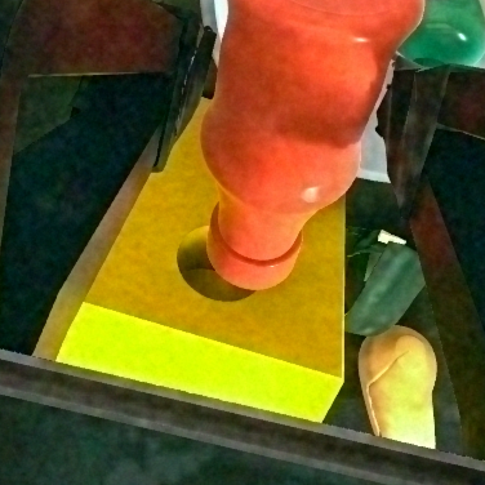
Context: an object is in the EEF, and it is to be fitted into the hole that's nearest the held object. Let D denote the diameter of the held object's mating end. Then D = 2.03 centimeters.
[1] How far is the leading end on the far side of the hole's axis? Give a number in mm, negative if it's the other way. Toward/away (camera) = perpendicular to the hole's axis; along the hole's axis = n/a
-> -11
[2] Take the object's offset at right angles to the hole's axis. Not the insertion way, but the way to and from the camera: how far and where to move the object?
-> 11 mm farther from the camera
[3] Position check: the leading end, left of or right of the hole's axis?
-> Right
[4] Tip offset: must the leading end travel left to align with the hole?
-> Yes
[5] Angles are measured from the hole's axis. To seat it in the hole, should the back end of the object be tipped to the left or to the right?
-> right
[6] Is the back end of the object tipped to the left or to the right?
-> left
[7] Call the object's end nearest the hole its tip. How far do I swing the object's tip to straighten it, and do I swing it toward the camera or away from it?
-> 8°, toward the camera
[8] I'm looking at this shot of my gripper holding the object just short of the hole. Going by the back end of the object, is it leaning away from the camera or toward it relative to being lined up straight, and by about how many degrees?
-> Toward the camera, 8°
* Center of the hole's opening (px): (221, 261)
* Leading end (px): (250, 250)
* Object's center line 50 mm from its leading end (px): (294, 85)
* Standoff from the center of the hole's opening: 20 mm
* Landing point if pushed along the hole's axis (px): (230, 306)
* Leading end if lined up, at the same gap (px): (239, 206)
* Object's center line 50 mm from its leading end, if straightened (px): (315, 70)
